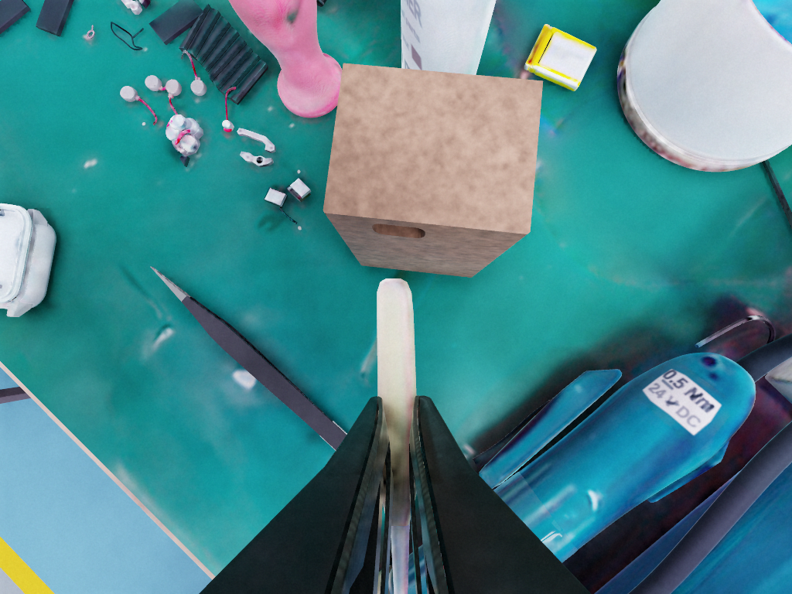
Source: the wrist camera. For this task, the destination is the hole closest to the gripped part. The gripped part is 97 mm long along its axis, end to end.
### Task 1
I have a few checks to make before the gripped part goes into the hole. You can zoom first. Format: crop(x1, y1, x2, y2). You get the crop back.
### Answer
crop(270, 130, 540, 400)
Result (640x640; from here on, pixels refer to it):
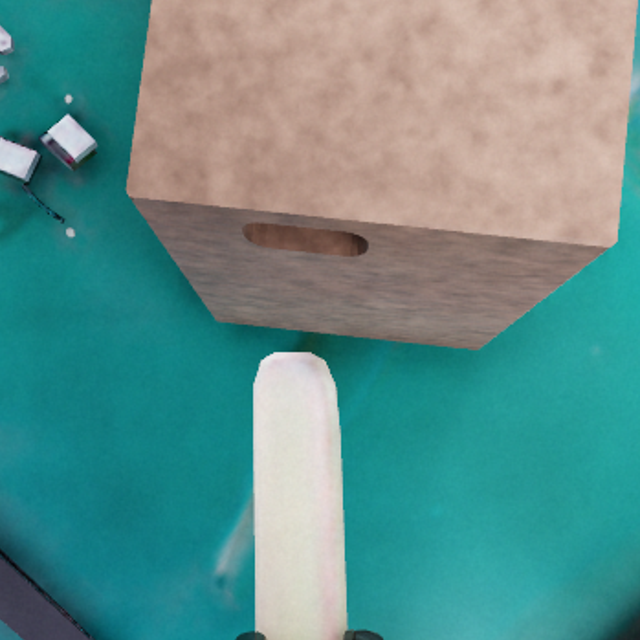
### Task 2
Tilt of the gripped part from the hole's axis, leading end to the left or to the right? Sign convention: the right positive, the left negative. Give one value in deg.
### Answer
-8
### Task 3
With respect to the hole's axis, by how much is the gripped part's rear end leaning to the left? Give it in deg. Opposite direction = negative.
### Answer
-8
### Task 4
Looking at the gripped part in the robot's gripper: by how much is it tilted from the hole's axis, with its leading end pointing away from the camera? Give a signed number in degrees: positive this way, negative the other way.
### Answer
-1
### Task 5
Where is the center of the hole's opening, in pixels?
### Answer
(305, 240)
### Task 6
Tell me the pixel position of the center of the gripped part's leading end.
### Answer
(293, 352)
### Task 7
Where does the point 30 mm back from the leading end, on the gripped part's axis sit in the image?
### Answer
(297, 606)
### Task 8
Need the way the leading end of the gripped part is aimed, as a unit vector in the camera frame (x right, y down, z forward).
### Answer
[-0.02, -1.00, 0.07]
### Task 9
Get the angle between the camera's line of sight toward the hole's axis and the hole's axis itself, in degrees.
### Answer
75 degrees
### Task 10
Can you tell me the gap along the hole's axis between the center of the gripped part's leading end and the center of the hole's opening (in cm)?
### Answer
1.37 cm
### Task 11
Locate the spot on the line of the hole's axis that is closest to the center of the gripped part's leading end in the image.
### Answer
(292, 352)
